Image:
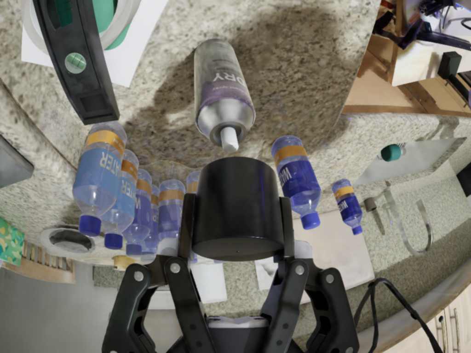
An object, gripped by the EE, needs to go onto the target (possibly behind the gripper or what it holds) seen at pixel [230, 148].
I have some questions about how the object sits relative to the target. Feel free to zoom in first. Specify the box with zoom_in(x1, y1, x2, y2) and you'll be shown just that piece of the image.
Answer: zoom_in(180, 90, 340, 250)
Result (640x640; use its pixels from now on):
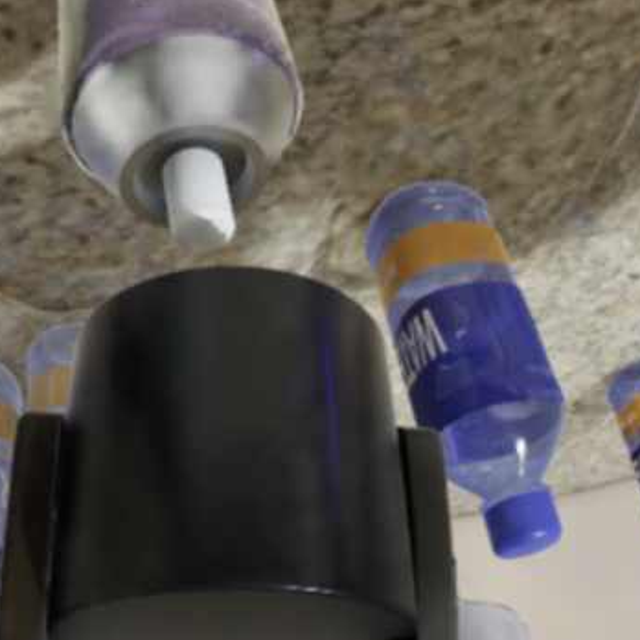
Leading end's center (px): [230, 367]
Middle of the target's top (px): [204, 234]
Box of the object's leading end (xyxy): [74, 264, 386, 443]
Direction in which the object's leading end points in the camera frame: [0.00, -0.81, 0.58]
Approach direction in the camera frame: [-0.15, -0.85, 0.51]
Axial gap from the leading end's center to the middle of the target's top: 30 mm
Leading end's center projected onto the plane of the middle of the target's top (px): [204, 226]
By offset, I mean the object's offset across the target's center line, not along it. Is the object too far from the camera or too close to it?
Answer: Too close to the camera, by 3 mm.
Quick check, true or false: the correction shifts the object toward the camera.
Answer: False
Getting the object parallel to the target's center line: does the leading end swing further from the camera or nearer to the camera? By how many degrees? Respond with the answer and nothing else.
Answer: Nearer, 5°
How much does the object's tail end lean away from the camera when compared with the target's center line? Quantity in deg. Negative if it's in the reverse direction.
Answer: -5
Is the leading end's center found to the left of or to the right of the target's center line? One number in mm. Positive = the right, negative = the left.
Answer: 0
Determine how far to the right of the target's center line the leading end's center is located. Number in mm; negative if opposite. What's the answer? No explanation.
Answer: 0
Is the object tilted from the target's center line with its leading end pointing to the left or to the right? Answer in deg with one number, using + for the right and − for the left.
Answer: 8
